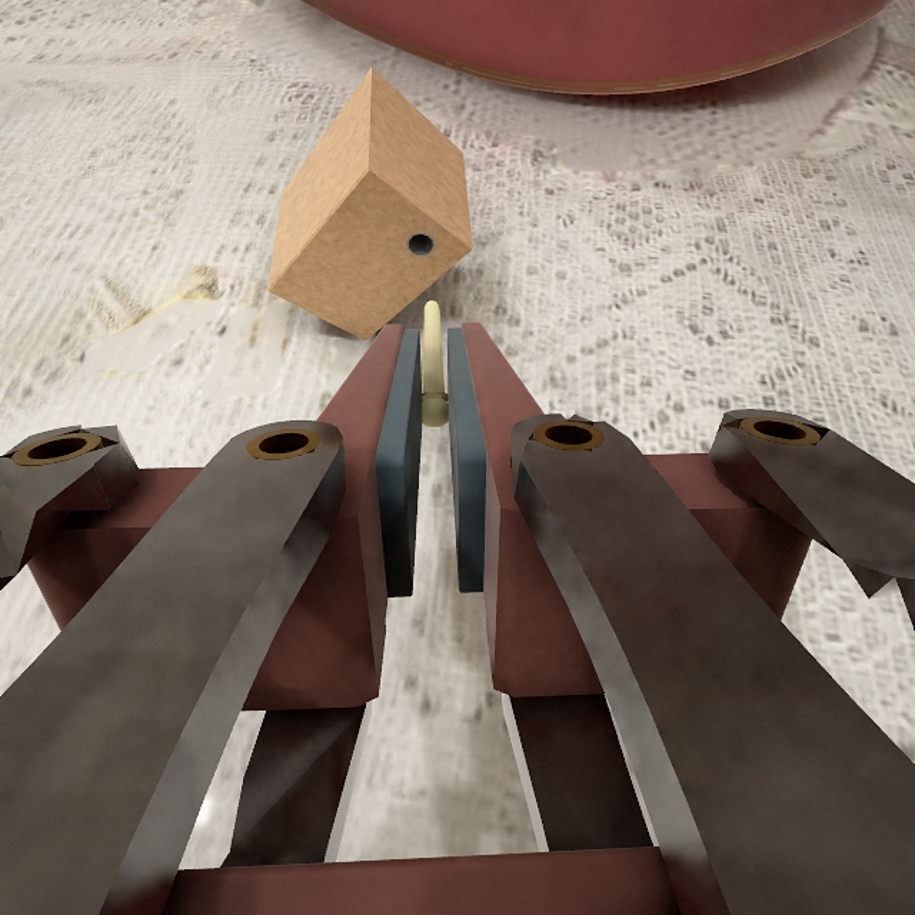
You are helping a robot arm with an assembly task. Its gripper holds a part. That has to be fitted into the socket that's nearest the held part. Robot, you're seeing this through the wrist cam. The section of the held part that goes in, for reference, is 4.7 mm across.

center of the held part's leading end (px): (431, 303)
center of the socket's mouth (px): (420, 244)
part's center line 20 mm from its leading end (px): (433, 383)
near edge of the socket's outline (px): (420, 234)
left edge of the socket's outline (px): (408, 244)
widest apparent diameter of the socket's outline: 24 px
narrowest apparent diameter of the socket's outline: 20 px
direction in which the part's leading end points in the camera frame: [-0.03, -0.97, 0.23]
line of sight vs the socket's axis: 40°
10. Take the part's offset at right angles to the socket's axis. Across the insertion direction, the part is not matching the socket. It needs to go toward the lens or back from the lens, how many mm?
Toward the lens, 3.4 mm.
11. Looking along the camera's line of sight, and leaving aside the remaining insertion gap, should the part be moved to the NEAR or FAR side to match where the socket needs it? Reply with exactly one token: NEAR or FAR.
NEAR
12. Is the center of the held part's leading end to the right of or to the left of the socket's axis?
right
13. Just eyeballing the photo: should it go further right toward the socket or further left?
It should go further left.
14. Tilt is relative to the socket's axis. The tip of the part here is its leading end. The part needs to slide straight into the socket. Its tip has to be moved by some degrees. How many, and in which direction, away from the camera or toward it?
13 degrees, away from the camera.
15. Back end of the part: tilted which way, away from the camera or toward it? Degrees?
Away from the camera, 13°
